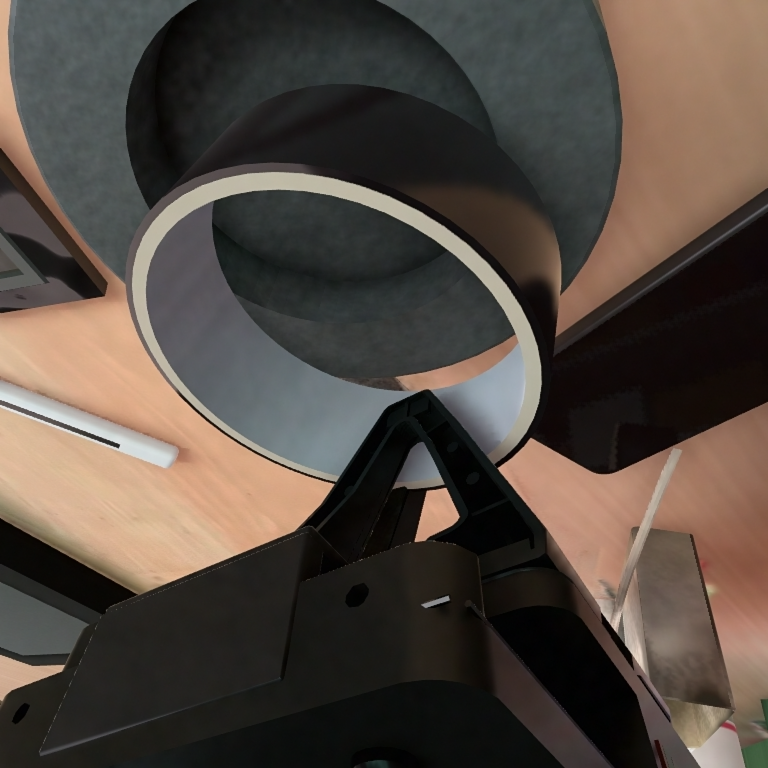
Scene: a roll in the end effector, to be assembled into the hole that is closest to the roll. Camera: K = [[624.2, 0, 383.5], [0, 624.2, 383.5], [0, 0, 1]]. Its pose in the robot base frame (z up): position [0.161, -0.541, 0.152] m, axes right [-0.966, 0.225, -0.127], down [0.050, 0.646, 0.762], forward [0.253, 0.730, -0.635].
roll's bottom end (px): (369, 275)
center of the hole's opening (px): (312, 189)
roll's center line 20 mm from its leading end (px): (343, 333)
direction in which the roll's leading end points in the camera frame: [0.25, -0.71, 0.65]
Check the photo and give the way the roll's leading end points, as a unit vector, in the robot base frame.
[-0.11, 0.07, -0.99]
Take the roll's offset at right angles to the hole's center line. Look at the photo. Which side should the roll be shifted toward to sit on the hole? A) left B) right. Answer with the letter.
A
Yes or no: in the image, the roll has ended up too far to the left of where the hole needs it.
No
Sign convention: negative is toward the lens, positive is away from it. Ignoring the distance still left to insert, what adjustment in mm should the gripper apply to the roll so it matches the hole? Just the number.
-7
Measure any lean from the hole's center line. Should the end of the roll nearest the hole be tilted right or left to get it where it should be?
left
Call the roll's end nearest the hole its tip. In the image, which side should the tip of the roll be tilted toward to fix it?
Left
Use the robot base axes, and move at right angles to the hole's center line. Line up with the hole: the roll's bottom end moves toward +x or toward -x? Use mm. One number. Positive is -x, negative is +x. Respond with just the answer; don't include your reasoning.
-12
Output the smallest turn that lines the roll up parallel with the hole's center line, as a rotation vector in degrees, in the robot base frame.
[-4, -7, 0]
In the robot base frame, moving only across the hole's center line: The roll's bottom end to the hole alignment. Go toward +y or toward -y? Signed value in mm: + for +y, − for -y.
-15
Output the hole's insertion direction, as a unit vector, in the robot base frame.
[0.00, 0.00, -1.00]
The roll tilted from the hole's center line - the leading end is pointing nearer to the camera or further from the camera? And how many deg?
further, 1°
